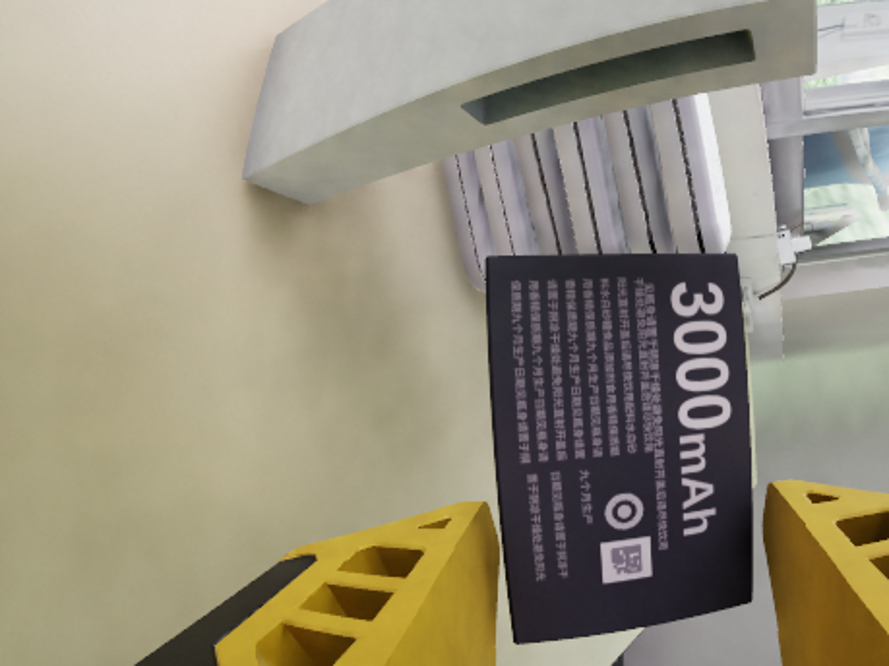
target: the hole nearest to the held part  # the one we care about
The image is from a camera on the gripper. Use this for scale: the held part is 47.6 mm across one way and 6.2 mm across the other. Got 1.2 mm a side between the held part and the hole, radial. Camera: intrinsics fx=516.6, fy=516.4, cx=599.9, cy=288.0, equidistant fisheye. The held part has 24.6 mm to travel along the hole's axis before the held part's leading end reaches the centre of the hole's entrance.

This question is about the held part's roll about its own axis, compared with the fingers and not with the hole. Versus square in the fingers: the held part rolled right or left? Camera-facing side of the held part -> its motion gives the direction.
right
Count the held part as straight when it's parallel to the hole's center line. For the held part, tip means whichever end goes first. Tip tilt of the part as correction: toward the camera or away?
As correction, the tip should be tilted 4° away from the camera.
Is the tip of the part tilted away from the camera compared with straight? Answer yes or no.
no
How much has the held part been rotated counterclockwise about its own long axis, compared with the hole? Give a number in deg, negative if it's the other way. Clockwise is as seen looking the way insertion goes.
-33
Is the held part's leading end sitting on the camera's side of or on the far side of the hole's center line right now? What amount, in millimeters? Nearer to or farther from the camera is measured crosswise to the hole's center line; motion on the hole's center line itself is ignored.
20.9 mm to the far side
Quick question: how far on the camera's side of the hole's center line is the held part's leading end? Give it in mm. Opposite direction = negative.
-20.9
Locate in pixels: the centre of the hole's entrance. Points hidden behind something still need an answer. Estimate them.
[601, 78]
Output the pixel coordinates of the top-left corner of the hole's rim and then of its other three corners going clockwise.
[457, 105], [750, 28], [756, 60], [484, 126]
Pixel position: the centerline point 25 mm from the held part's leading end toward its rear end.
[624, 393]
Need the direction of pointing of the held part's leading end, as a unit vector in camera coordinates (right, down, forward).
[-0.06, -0.99, 0.14]
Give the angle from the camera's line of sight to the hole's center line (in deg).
55
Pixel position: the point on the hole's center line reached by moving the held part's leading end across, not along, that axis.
[611, 218]
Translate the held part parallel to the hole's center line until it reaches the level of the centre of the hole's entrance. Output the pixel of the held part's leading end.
[607, 137]
